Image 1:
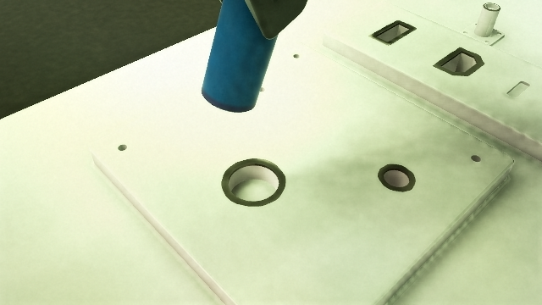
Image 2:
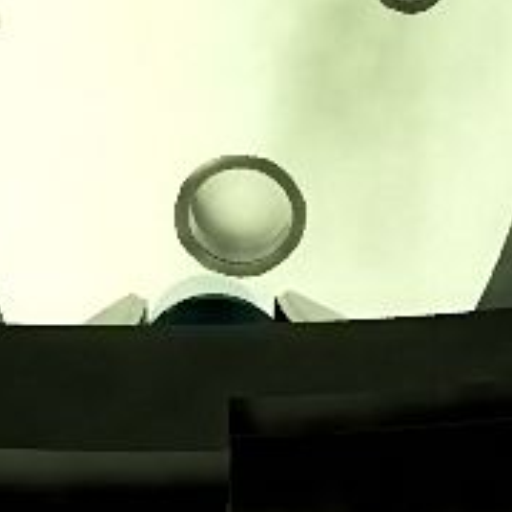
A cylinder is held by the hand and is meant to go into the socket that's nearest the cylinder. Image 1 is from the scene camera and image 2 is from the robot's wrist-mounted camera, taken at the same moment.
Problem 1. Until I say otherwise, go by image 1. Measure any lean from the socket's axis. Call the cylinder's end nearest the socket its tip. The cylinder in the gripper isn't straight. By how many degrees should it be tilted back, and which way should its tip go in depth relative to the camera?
8°, tip away from the camera
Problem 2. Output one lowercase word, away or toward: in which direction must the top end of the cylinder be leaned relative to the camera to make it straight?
toward
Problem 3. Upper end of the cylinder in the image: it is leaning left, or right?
right
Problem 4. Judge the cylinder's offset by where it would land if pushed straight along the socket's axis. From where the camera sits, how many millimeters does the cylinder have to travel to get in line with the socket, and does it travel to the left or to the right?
6.6 mm, to the right
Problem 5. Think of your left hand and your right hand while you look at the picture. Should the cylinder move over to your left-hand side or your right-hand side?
It should move over to the right-hand side.
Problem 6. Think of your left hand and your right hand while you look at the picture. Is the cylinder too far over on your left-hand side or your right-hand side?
It's too far over on the left-hand side.
